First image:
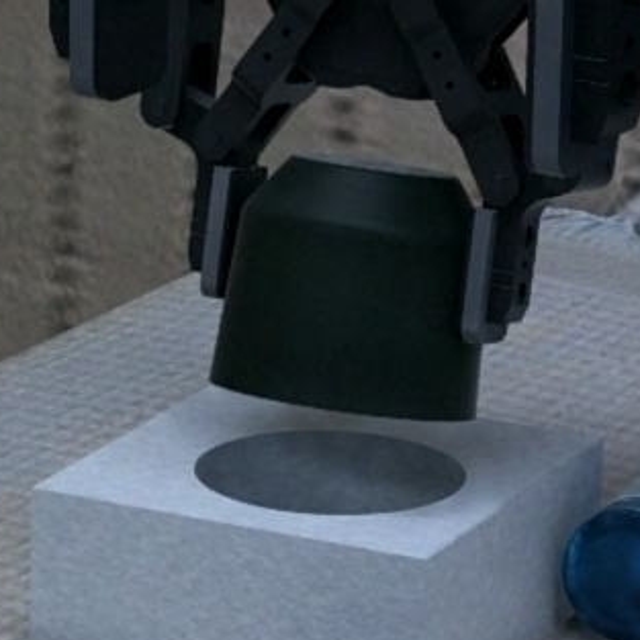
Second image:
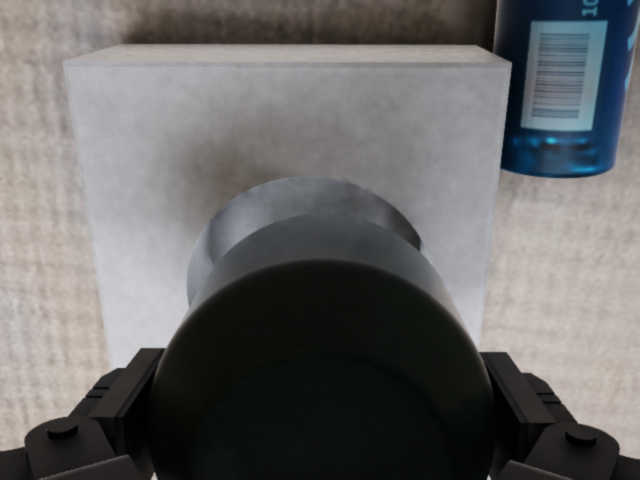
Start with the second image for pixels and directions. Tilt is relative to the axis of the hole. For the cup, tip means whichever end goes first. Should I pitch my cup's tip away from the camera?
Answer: No.
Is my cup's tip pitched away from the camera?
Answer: Yes.
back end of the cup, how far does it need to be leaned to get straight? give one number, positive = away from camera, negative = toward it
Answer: +13°
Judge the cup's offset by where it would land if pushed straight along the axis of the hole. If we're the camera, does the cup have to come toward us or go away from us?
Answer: toward us
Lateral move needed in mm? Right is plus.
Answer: -5.2 mm
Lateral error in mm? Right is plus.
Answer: 5.2 mm
